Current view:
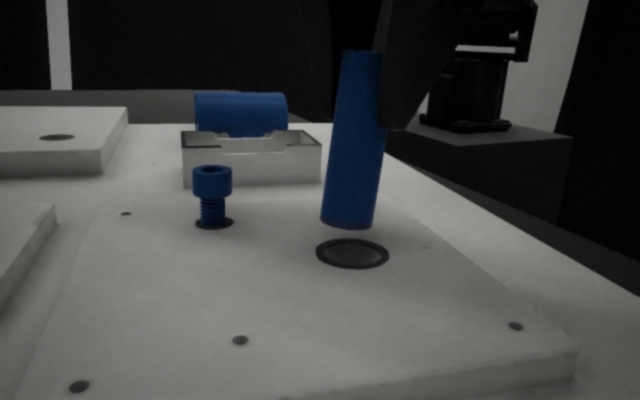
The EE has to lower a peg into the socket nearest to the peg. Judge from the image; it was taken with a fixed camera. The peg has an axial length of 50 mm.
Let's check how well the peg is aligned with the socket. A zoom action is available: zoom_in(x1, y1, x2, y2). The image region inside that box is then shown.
zoom_in(140, 0, 480, 340)
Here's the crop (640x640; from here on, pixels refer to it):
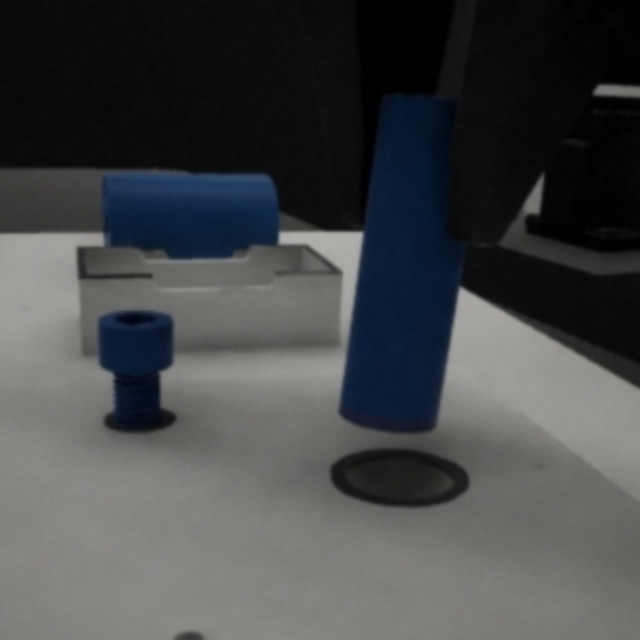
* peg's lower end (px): (387, 420)
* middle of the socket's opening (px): (399, 475)
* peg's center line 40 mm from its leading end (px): (423, 168)
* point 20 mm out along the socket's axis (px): (407, 354)
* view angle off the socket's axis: 66°
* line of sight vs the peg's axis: 77°

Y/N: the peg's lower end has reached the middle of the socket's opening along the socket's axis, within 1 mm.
no
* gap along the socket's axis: 7.1 mm
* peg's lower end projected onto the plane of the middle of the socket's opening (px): (384, 461)

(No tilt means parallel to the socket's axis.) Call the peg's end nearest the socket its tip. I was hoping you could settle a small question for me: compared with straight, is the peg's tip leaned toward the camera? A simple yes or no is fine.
Yes

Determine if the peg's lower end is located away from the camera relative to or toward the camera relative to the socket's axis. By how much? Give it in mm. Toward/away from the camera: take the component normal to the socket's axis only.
away, 5.2 mm

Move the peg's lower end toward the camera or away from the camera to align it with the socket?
toward

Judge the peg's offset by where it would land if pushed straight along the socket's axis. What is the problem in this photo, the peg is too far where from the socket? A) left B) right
A

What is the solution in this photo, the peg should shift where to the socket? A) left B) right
B

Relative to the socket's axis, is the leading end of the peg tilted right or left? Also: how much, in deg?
left, 5°

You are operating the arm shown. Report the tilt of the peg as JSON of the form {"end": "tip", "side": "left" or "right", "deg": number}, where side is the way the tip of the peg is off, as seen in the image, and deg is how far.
{"end": "tip", "side": "left", "deg": 5}
